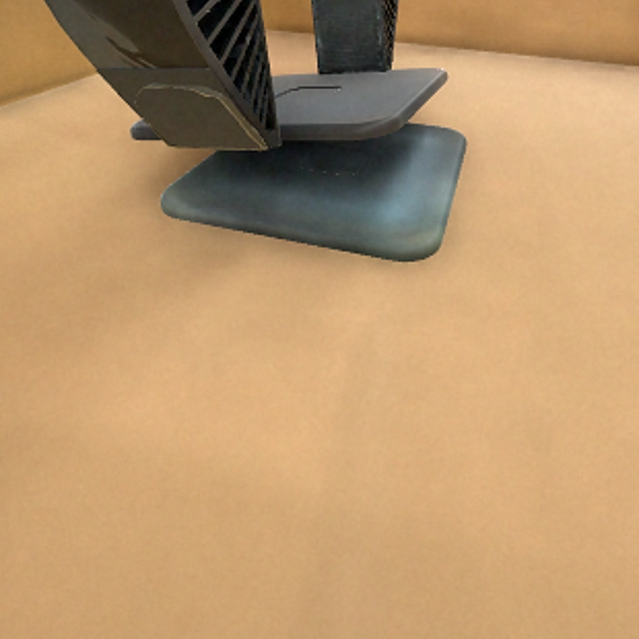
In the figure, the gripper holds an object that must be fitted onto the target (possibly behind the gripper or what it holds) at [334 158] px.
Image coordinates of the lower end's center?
(309, 102)
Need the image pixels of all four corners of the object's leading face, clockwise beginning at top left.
(114, 140), (267, 82), (453, 74), (388, 140)
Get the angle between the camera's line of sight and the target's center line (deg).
63
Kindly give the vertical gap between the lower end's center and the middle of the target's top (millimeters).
14.3
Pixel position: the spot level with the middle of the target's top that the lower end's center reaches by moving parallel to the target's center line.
(311, 145)
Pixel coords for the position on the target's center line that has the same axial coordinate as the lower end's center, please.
(333, 114)
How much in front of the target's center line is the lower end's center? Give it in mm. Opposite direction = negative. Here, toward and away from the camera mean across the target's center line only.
-9.6
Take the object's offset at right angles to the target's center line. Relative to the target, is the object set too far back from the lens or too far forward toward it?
Too far back from the lens, 9.6 mm.
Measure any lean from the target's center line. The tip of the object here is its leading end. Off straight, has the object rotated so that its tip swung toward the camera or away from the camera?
Toward the camera
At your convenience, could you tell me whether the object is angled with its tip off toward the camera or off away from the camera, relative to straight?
Toward
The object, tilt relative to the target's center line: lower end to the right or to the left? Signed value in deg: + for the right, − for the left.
+6
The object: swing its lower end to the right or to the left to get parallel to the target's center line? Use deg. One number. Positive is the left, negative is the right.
+6
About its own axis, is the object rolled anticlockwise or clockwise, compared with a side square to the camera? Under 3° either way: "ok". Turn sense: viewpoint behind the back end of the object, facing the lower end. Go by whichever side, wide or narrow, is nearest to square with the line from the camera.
clockwise
